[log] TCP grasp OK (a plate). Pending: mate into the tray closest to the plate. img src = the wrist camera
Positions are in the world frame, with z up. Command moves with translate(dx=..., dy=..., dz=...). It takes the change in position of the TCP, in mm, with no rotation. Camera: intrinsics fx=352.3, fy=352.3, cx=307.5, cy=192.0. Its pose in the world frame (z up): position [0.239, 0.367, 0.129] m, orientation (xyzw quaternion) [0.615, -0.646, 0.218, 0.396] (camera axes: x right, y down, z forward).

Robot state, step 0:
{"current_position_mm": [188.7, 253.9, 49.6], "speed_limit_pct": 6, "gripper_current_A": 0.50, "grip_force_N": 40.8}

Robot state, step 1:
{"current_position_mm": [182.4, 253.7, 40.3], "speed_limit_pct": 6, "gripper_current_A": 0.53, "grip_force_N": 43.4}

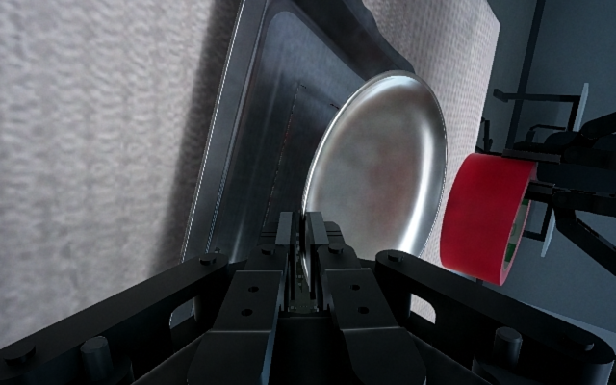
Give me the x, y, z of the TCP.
[182.4, 253.7, 40.3]

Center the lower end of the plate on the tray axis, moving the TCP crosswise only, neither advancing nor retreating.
translate(dx=-21.8, dy=18.5, dz=0.0)

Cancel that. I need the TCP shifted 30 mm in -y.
translate(dx=0.0, dy=-30.0, dz=0.0)

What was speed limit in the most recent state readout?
6%
